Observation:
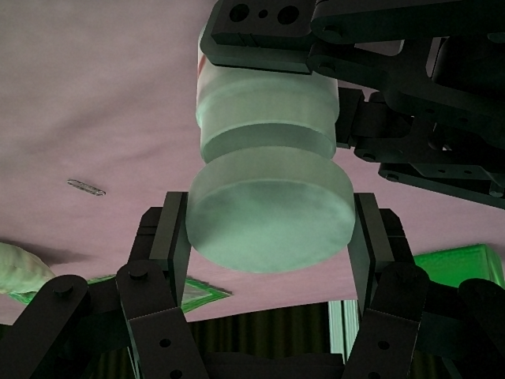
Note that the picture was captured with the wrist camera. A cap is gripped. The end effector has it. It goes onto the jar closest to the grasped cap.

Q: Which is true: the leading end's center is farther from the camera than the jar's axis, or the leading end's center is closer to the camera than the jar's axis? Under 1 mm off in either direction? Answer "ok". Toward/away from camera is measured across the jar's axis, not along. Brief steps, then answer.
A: Leading end at [270, 198], jar at [268, 154]
Gap along the axis ≈ 14.9 mm
Pushed straight on, it lands at [269, 157]
Its miss has a component of 2.9 px farther from the camera
Scale that way ≈ 1.26 px/mm
Offset = 2.9 / 1.26 = 2.3 mm
=> Farther
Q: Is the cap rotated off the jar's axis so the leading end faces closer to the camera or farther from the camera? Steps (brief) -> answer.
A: Leading end at [270, 198]
10 mm back along its center line: [271, 223]
If it were straight, that would be at [271, 226]
The difference has a component of 2.5 px closer to the camera
At about 0.98 px/mm, that's 2.5 / 0.98 = 2.6 mm
Its back end leans asin(2.6 / 10) = 15° that way, so its leading end points farther from the camera
=> Farther
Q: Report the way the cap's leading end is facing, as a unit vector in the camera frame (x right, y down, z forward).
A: [0.00, -0.80, 0.60]
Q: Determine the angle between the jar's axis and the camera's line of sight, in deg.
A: 65°
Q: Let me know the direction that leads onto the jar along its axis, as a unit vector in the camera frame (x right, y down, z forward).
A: [-0.01, -0.93, 0.38]
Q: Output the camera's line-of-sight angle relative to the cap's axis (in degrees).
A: 54°
